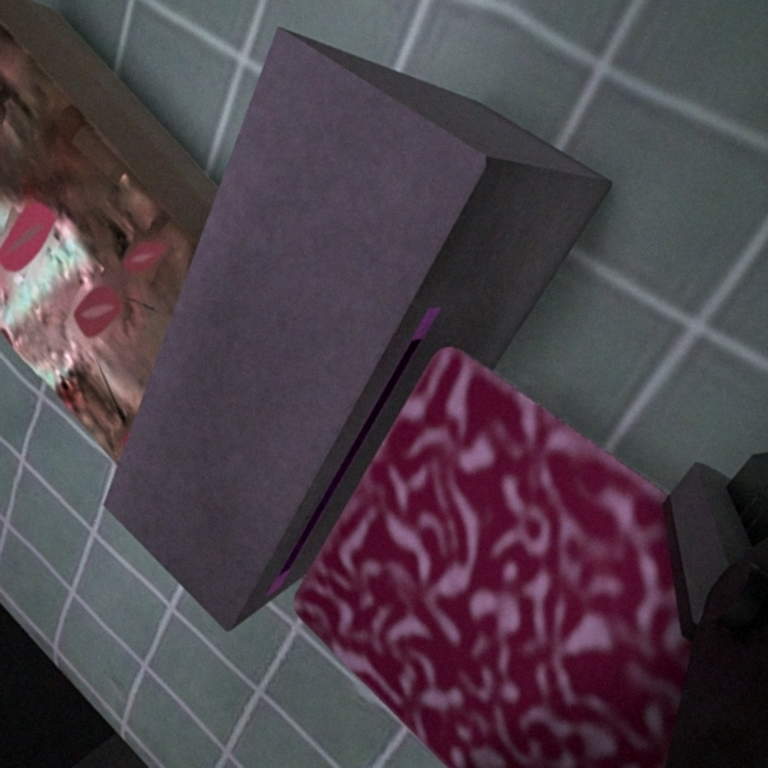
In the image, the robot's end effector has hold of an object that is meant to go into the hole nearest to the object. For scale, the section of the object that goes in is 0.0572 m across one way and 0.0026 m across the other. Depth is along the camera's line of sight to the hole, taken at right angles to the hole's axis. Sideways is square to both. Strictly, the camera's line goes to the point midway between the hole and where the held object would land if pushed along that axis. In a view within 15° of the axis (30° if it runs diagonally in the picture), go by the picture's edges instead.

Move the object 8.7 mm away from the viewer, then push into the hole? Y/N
No. Swing the object's rear end 6° away from the viewer, pivoting on its leading end. Turn it 8° anticlockwise, as seen from its rear end. Then make that move, and push it straight in.
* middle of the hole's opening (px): [343, 468]
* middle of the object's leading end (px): [362, 481]
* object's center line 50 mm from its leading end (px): [618, 701]
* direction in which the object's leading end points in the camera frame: [-0.73, -0.56, 0.39]
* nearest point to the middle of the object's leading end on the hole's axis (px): [369, 490]
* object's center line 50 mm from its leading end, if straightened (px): [614, 697]
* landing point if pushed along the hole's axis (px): [334, 457]
